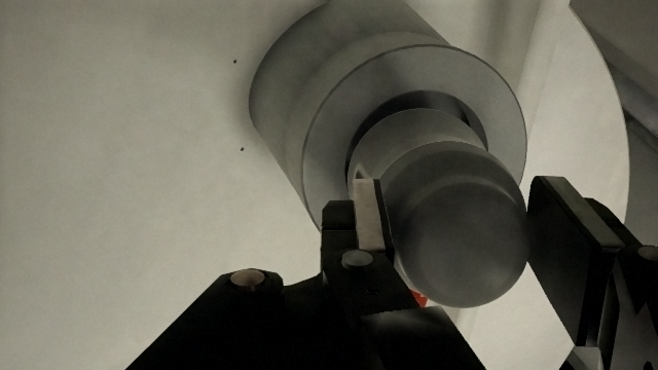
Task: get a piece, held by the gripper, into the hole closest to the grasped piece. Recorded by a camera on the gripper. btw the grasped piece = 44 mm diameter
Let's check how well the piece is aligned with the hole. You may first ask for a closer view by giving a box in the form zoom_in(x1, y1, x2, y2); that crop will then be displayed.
zoom_in(260, 10, 620, 370)
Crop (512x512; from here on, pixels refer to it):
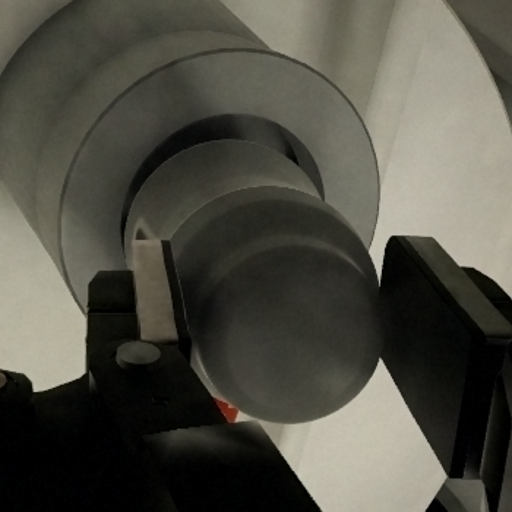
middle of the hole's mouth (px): (224, 219)
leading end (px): (225, 240)
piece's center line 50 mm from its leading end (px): (270, 305)
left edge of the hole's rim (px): (120, 227)
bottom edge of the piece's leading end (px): (223, 337)
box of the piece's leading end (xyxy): [124, 139, 326, 337]
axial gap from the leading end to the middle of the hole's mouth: 9 mm
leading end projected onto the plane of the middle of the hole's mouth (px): (211, 227)
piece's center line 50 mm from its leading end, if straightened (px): (325, 335)
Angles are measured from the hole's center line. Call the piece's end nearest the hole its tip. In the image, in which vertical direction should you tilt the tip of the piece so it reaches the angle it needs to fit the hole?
Up
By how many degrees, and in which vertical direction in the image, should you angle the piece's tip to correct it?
7.0° up
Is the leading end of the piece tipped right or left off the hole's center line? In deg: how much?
right, 11.5°
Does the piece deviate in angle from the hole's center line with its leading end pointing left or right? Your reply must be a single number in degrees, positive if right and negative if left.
11.5
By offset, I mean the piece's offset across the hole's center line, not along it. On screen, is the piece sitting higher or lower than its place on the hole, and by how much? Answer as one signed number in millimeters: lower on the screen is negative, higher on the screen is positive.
-2 mm
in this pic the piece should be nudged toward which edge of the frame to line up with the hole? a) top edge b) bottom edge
a
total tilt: 13.5°
